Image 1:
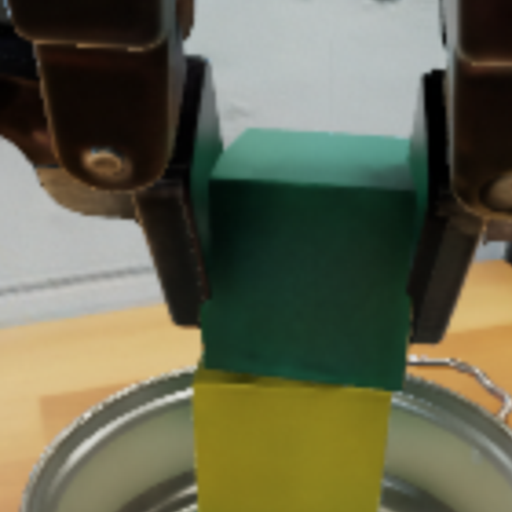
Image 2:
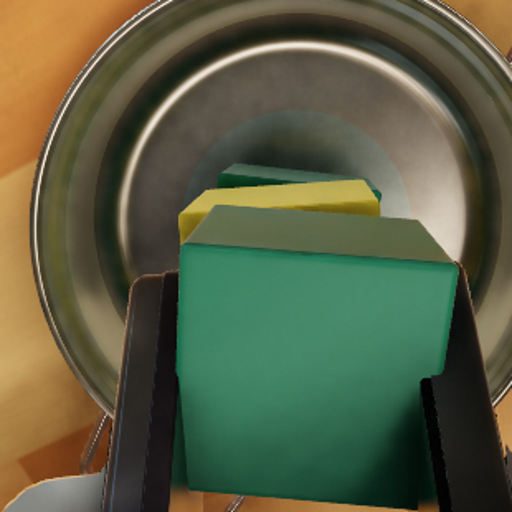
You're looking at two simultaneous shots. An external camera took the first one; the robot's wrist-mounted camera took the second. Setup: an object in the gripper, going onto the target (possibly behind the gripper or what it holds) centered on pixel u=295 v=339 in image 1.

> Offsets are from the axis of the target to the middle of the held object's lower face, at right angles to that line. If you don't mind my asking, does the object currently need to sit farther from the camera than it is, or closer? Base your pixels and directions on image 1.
farther
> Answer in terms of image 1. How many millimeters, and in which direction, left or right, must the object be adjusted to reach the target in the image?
3.3 mm, left
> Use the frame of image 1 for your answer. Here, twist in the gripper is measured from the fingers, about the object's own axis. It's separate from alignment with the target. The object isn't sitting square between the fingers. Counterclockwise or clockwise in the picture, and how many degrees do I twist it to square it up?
Counterclockwise, 7°
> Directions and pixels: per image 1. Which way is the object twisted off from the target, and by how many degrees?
Clockwise, 8°
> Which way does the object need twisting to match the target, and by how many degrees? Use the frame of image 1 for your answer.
Counterclockwise, 8°
